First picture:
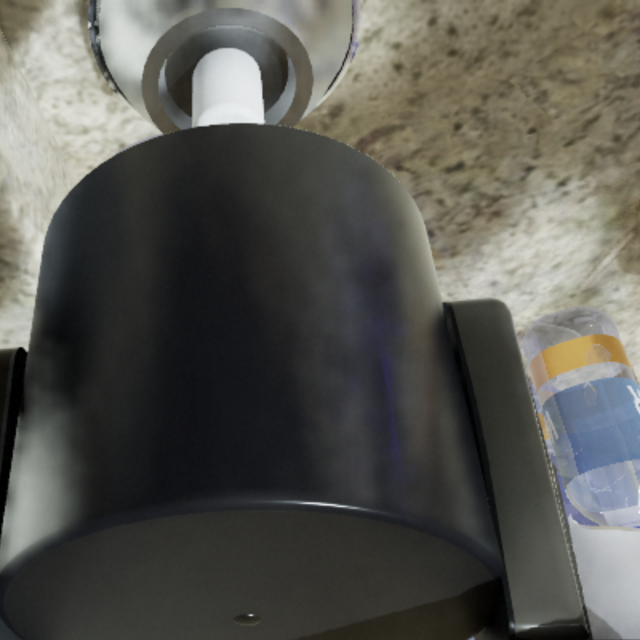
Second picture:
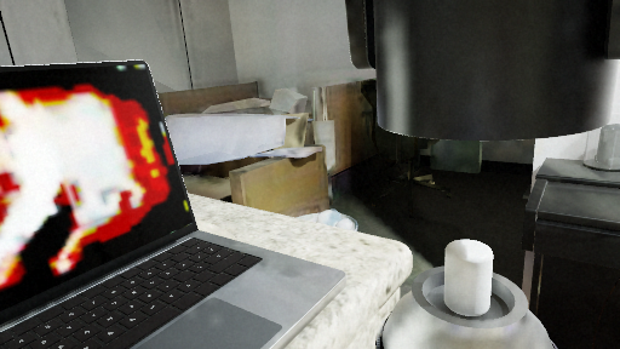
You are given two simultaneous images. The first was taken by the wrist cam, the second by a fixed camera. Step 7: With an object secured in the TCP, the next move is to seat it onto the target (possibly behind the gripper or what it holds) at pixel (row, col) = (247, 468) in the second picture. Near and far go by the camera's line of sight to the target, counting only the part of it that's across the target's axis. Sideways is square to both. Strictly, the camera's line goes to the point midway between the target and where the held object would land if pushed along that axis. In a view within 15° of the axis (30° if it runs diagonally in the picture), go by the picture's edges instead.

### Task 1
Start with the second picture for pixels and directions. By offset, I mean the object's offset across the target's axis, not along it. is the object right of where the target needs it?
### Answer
yes
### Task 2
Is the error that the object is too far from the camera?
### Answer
Yes
